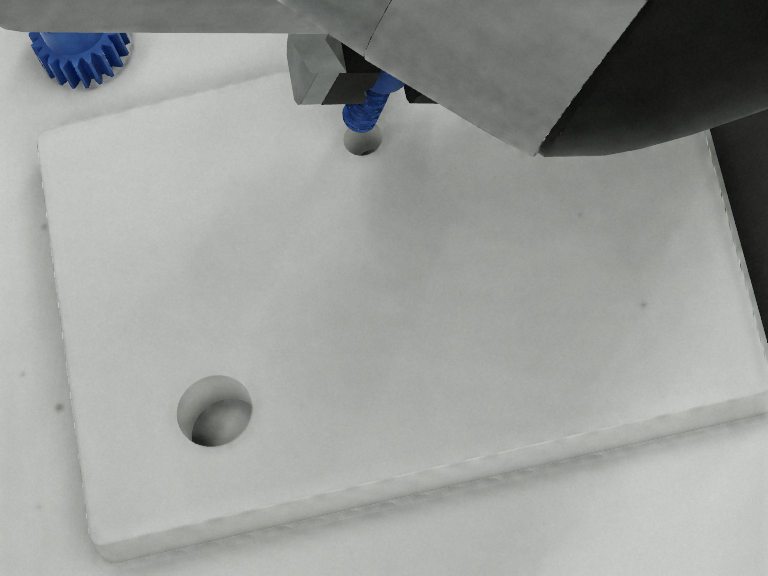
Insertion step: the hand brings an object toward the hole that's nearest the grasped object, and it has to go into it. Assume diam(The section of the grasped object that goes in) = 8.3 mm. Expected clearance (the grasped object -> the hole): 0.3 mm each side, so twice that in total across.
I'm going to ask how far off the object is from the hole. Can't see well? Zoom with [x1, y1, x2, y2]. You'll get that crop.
[280, 70, 400, 190]
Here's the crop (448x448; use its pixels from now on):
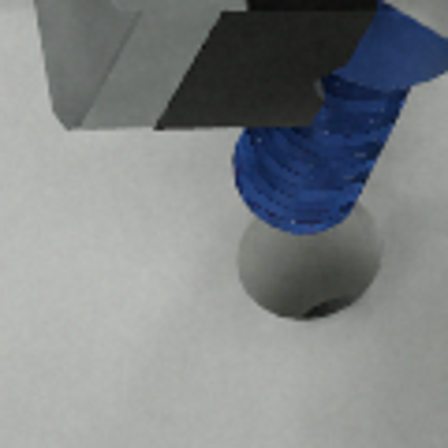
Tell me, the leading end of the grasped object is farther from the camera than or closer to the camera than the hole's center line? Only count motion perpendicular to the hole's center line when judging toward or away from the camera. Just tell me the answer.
farther
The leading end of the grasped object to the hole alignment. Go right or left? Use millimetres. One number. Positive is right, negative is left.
-0.8
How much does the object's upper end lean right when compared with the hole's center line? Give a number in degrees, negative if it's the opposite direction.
23
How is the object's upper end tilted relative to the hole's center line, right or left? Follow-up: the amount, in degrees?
23° right
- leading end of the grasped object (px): (294, 176)
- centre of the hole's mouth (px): (309, 253)
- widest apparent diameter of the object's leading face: 134 px
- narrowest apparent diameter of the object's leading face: 110 px
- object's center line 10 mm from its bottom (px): (332, 91)
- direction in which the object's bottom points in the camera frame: [-0.23, 0.45, 0.86]
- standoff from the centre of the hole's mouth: 6.7 mm
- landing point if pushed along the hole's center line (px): (314, 229)
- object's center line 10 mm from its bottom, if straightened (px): (265, 96)
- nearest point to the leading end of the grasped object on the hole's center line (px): (289, 200)
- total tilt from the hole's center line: 23°
